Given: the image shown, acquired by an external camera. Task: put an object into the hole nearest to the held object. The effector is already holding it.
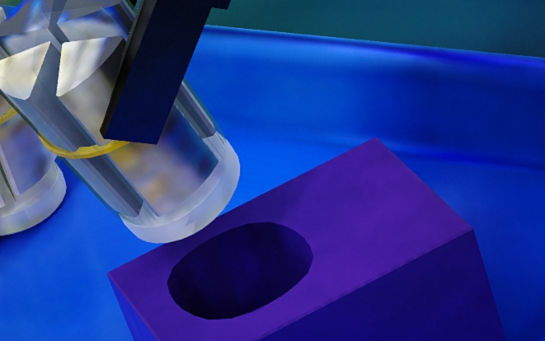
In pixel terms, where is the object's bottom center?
[184, 193]

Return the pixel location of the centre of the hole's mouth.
[239, 269]

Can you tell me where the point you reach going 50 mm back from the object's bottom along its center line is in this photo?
[92, 79]

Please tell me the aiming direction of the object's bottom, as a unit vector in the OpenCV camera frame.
[0.47, 0.60, 0.65]

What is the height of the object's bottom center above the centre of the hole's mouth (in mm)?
18.7 mm

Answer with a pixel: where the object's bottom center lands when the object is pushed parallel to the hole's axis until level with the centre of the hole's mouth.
[204, 245]

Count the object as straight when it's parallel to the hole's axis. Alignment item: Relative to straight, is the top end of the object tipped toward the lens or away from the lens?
The top end is tipped 8° toward the lens.

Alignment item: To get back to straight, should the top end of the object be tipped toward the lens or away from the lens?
The top end should be tipped 8° away from the lens.

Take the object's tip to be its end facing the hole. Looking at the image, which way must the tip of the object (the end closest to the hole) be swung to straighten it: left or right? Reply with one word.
left

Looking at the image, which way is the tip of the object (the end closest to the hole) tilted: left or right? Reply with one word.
right

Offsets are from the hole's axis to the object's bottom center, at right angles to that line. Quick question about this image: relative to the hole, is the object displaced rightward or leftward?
It's displaced leftward.

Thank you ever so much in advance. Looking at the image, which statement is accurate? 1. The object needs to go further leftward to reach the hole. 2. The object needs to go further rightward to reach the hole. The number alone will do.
2

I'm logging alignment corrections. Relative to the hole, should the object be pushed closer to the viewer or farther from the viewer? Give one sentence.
It should be pushed closer to the viewer.
